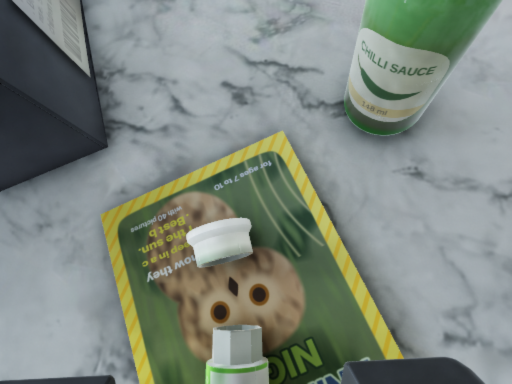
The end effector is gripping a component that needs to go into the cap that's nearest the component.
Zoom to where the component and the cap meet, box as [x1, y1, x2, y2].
[90, 174, 300, 384]
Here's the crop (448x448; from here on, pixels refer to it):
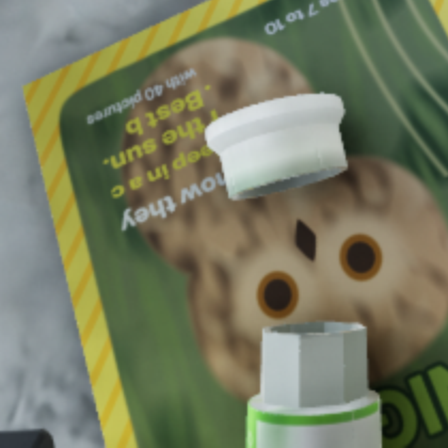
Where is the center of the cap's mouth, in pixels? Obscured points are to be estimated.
(289, 183)
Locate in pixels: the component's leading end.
(313, 327)
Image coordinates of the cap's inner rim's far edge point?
(290, 188)
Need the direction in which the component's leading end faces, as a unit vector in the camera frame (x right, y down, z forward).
[-0.03, -0.94, 0.33]
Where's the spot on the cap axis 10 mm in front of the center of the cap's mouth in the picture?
(299, 226)
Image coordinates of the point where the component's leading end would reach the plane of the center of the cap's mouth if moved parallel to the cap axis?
(282, 186)
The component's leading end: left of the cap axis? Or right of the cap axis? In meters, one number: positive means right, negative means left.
-0.0018
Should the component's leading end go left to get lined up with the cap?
No
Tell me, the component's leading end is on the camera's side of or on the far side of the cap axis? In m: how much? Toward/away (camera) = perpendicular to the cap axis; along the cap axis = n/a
Hard to tell from this view: probably between 0.0090 m to the camera's side and 0.0120 m to the far side. I'd look again from closer, or from another side.
